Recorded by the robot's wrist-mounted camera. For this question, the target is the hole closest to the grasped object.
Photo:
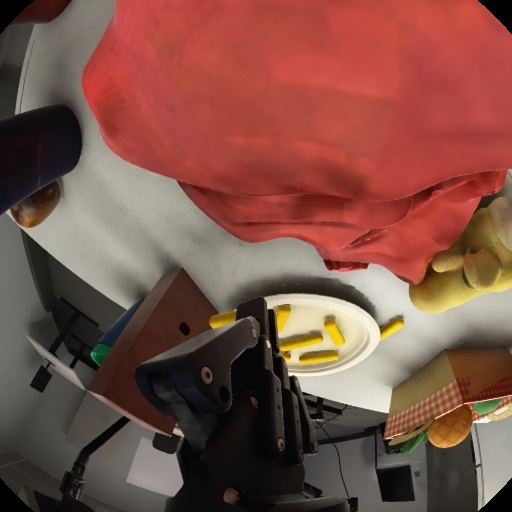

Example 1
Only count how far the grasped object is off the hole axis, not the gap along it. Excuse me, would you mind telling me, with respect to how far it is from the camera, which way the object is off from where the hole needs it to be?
Too near the camera
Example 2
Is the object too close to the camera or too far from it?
Too close
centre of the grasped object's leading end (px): (212, 323)
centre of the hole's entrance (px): (184, 328)
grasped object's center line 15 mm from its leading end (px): (227, 320)
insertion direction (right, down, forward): [-0.86, 0.30, 0.41]
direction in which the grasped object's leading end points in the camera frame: [-0.87, 0.31, 0.37]
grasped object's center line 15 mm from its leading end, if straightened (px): (227, 320)
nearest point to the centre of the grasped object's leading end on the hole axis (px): (215, 323)
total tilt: 2°
